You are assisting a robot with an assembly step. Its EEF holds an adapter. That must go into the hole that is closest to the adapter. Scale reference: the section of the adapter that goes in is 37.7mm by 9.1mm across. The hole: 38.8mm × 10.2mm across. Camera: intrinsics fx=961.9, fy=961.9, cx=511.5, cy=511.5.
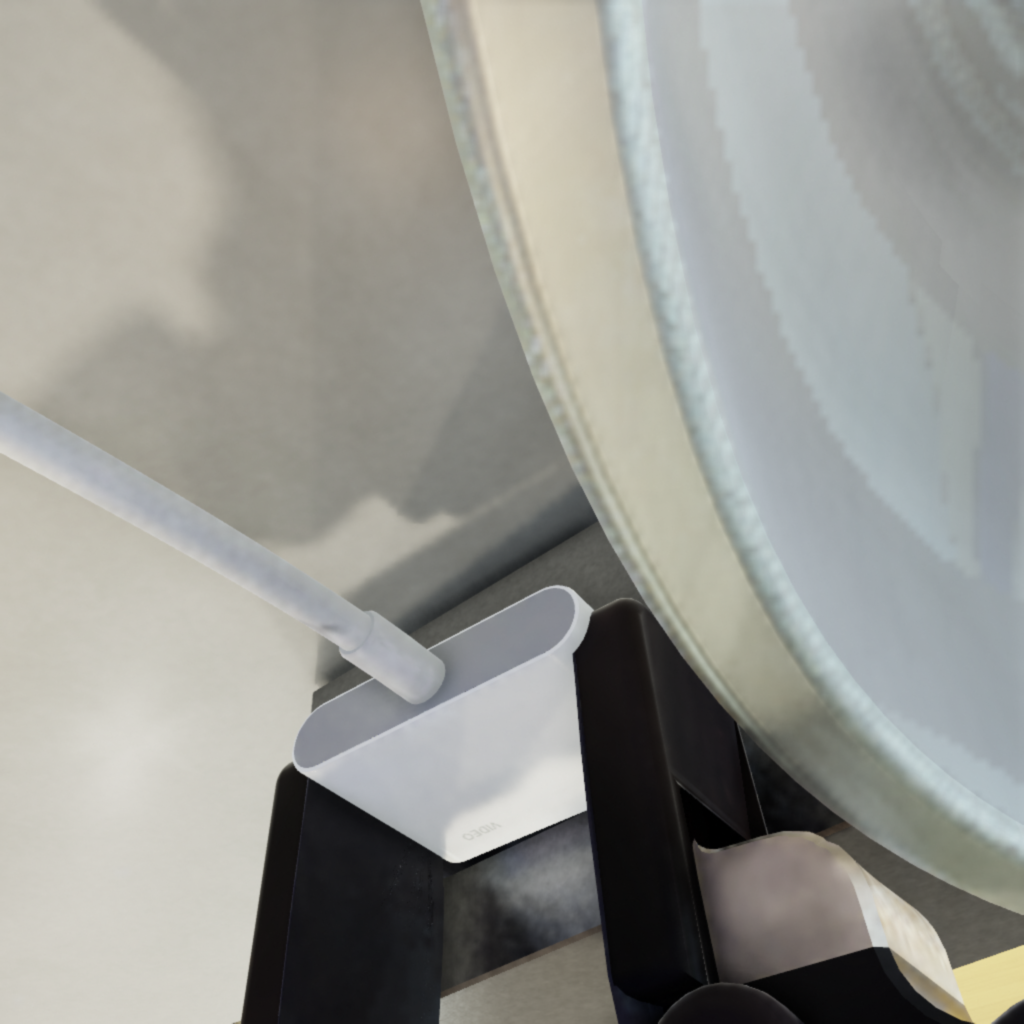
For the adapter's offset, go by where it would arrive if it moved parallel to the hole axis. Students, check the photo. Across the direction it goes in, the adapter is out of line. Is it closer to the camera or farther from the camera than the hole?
Closer
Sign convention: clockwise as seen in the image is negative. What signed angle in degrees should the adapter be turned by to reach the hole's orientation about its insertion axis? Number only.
2
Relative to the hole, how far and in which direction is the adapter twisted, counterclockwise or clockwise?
It's twisted 2° clockwise.
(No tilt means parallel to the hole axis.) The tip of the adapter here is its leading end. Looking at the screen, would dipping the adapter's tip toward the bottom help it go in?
No
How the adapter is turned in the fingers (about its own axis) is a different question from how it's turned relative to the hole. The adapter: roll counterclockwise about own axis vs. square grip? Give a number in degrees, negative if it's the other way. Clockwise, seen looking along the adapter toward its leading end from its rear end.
+1
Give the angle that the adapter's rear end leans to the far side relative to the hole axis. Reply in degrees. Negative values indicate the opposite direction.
-1
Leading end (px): (564,786)
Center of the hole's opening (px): (541,793)
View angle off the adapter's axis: 43°
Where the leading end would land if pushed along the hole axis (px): (583,800)
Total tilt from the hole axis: 2°
